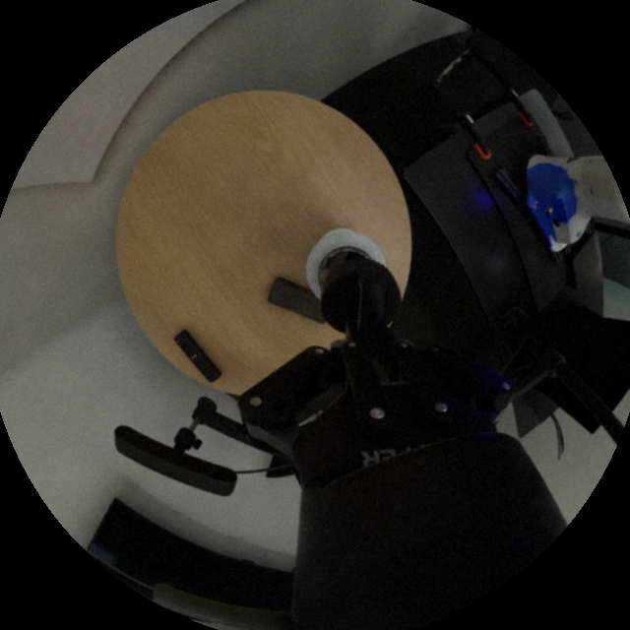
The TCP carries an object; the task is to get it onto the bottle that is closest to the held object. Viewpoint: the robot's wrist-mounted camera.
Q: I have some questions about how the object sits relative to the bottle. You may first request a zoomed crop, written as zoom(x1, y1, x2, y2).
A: zoom(300, 200, 450, 350)
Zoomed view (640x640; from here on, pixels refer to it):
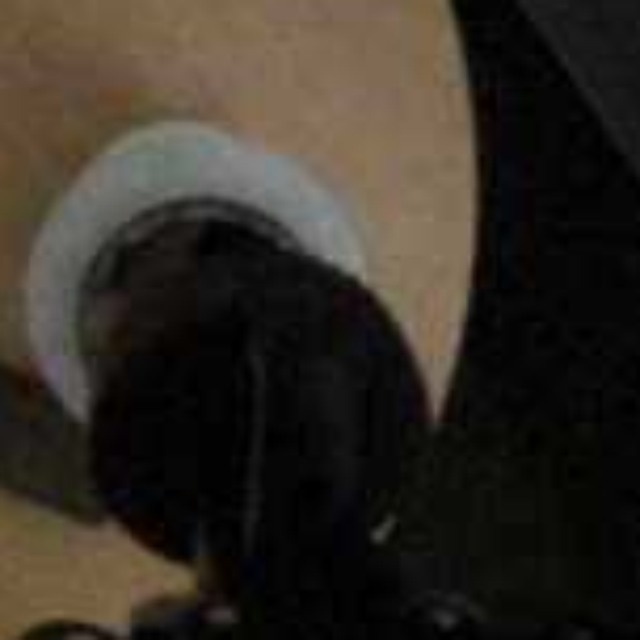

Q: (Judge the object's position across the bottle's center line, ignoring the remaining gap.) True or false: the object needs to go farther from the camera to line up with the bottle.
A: False

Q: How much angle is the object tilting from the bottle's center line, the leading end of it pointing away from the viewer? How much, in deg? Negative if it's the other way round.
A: -17

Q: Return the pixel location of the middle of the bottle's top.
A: (207, 338)

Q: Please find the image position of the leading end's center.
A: (250, 391)

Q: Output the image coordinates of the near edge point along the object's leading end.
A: (205, 253)

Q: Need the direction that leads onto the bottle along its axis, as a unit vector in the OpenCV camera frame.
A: [0.08, -0.39, 0.92]

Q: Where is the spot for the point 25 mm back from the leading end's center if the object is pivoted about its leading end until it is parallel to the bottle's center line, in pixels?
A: (264, 430)

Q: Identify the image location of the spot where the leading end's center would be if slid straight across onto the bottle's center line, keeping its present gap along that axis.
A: (212, 358)

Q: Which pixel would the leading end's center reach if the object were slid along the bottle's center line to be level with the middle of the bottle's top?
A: (242, 368)
